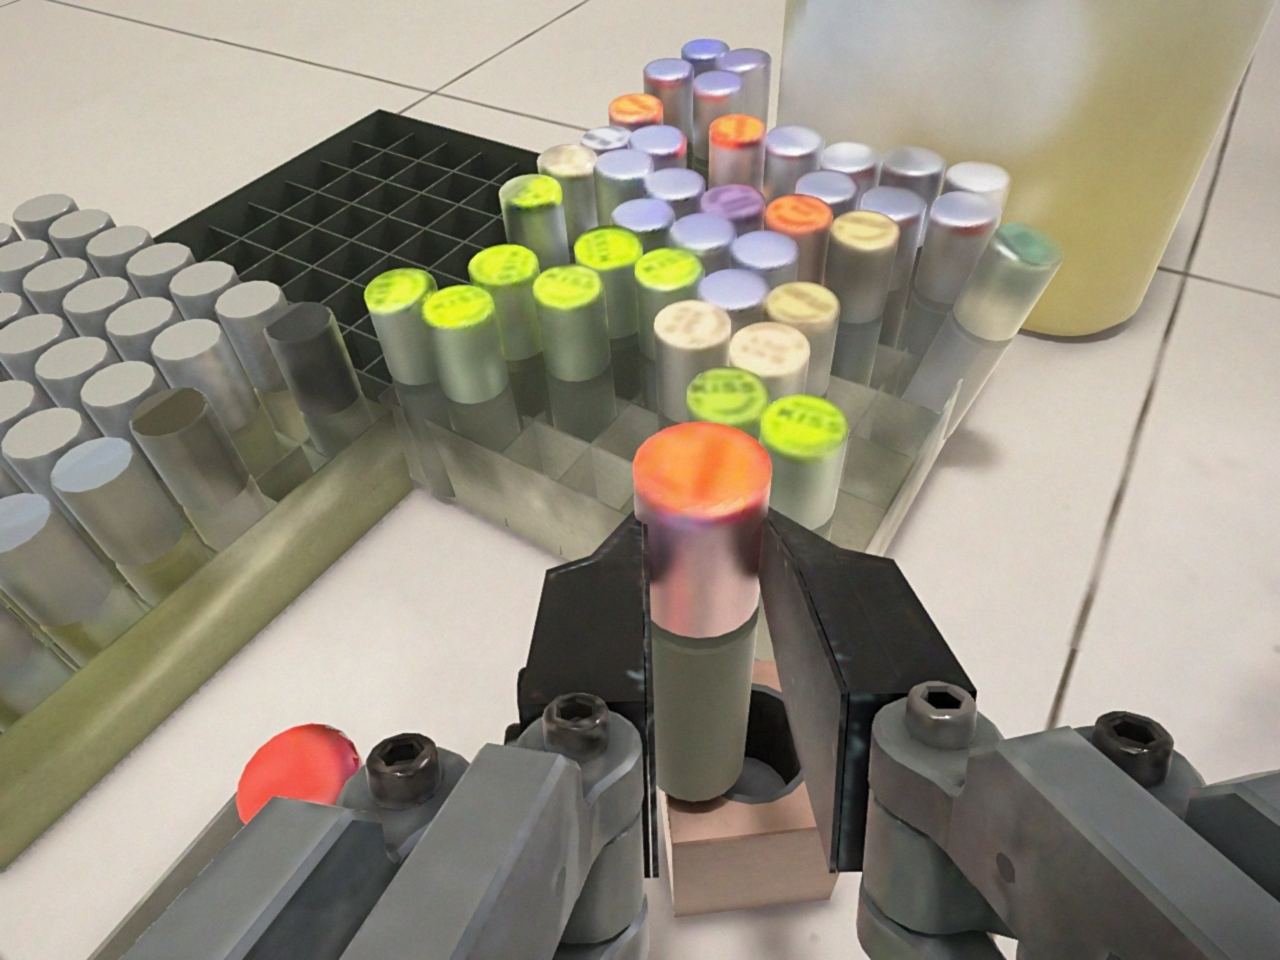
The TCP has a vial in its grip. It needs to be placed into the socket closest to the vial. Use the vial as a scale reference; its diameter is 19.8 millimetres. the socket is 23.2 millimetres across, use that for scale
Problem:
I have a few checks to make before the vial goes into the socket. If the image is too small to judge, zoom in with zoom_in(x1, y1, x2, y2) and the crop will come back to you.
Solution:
zoom_in(380, 400, 910, 930)
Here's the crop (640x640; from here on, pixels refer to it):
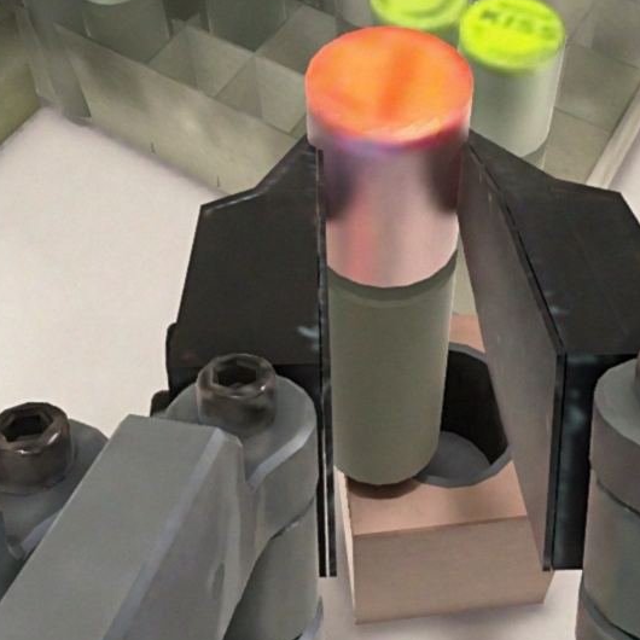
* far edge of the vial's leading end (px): (382, 383)

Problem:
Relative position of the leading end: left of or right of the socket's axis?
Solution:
left

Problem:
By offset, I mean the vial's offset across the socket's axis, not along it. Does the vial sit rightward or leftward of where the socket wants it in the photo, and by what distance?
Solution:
Leftward, 11.1 mm
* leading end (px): (378, 434)
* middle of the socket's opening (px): (446, 410)
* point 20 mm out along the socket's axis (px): (452, 353)

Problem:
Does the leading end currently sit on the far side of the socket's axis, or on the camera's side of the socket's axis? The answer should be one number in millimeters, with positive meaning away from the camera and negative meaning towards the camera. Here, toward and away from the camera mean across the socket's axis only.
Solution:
-6.5

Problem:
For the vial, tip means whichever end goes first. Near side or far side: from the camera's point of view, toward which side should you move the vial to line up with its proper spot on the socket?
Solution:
Far side
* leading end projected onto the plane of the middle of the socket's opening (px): (378, 440)
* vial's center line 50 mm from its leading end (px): (384, 232)
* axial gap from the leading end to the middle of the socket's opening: 2.6 mm
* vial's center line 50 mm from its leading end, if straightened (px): (379, 267)
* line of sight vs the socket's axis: 26 degrees
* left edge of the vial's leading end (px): (320, 428)

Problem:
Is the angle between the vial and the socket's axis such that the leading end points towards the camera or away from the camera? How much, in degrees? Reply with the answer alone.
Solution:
towards, 6 degrees

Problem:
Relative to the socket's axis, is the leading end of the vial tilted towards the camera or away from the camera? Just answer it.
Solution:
towards
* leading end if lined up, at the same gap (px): (446, 404)
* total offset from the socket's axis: 12.8 mm
